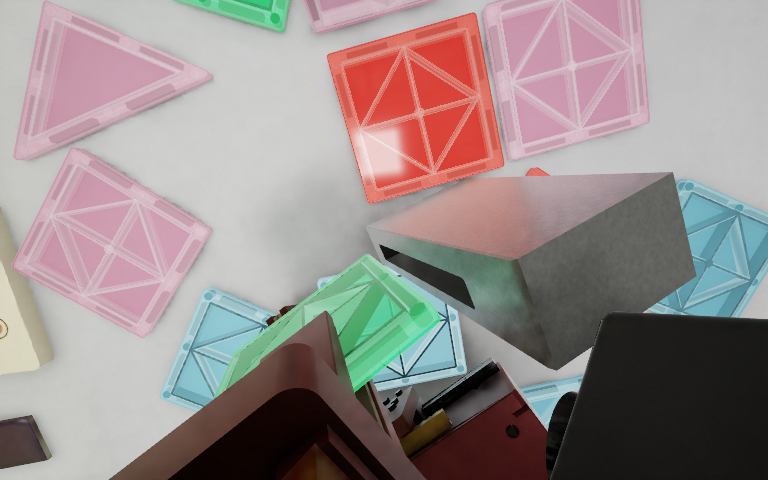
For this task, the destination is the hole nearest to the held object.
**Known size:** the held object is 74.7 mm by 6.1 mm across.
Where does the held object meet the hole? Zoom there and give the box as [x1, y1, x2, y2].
[350, 160, 590, 400]
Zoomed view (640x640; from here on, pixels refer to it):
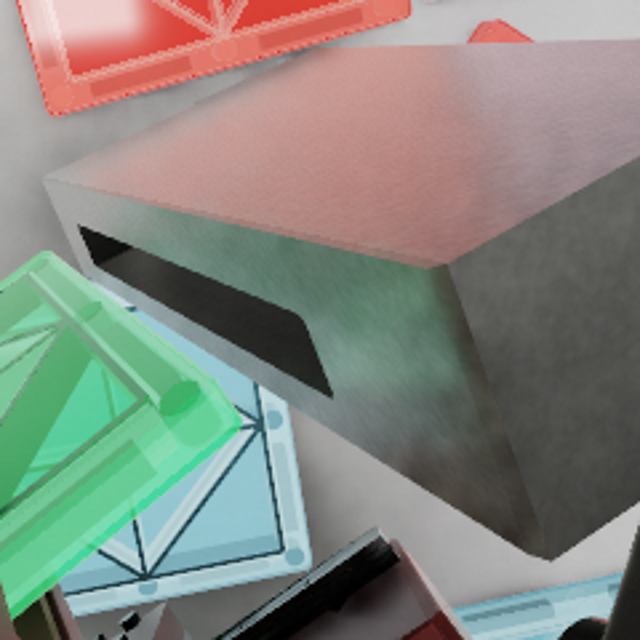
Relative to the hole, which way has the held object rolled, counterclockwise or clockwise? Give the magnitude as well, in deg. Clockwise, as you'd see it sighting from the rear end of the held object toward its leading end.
2° clockwise
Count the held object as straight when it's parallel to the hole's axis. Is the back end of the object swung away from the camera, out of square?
Yes
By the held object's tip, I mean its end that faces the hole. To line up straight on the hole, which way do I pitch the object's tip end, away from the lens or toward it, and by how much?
Away from the lens, 4°
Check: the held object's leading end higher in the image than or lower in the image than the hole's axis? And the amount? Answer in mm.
0.4 mm lower
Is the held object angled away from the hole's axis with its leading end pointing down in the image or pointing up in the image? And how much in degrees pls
10° up
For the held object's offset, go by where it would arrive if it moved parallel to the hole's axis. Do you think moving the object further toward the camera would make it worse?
No
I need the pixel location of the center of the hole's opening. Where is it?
(161,282)
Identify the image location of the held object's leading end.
(116,308)
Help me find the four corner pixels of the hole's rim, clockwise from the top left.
(76,223), (302,314), (336,402), (95,266)
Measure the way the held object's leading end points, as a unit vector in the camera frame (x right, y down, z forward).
[0.79, -0.59, 0.14]
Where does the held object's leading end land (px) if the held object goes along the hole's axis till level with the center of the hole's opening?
(153,289)
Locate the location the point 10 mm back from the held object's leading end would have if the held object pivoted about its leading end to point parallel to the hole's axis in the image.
(51,342)
